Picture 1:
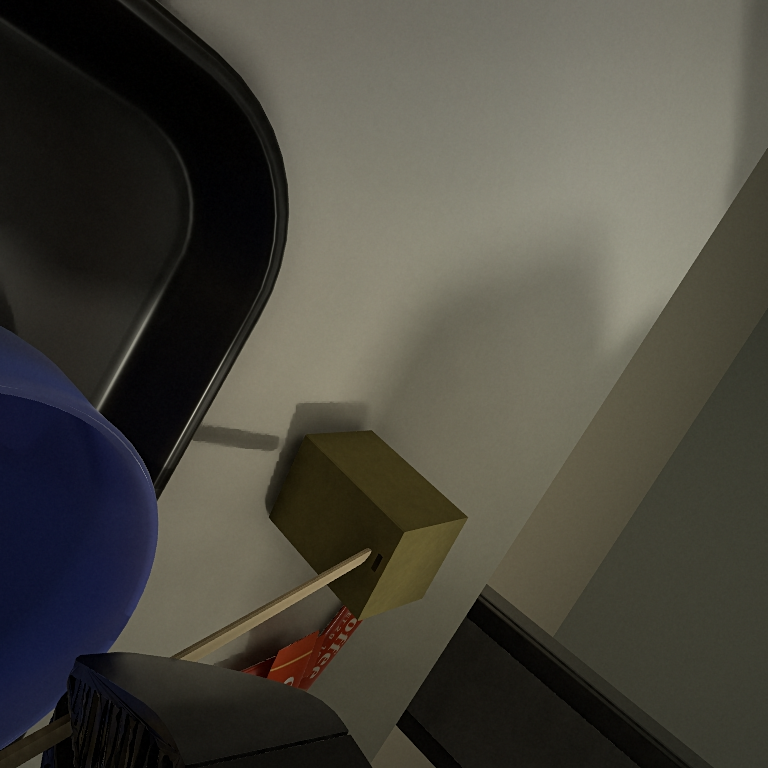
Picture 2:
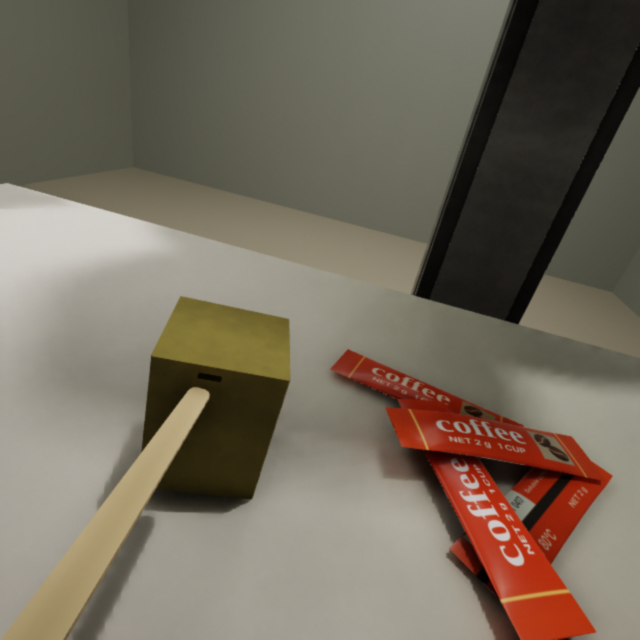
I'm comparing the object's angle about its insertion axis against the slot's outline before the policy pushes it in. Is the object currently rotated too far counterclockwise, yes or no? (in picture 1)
No.
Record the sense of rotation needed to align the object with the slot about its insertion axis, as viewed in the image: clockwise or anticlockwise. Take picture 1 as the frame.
anticlockwise
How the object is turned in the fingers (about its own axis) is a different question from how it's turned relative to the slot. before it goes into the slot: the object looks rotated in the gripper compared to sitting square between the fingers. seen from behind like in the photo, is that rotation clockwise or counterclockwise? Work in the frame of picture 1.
clockwise
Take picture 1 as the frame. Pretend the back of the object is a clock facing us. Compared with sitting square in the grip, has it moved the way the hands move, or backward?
It has moved the way the hands move, 9°.
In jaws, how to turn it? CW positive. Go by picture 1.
-9°
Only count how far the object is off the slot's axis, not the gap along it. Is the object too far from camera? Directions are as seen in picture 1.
Yes
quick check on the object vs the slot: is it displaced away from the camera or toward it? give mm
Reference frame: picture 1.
away from the camera, 1 mm
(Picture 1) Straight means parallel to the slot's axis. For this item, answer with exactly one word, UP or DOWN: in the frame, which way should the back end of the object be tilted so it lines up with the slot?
UP
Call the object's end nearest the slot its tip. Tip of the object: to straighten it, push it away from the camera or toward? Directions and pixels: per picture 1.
Toward
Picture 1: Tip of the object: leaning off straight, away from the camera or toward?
Away
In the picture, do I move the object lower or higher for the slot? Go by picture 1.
Move it lower in the picture.
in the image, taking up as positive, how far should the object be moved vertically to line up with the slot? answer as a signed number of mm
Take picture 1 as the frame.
-3 mm
